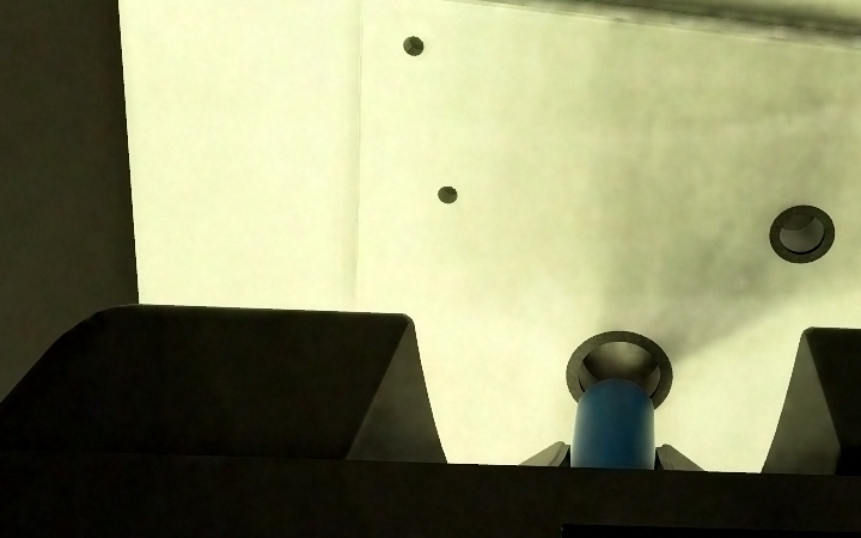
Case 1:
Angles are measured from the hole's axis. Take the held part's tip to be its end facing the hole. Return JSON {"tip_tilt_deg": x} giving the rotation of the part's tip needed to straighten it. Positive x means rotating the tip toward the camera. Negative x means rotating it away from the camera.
{"tip_tilt_deg": 7.7}
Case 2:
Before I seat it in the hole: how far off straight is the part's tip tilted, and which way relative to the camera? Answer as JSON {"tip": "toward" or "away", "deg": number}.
{"tip": "away", "deg": 7.7}
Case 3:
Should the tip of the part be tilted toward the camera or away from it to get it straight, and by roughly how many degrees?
Toward the camera, 7.7°
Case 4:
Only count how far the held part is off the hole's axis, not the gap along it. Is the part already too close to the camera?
No
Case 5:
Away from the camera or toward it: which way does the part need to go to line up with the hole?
toward
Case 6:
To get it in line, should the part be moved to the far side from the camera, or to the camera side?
To the camera side, 5.5 mm.
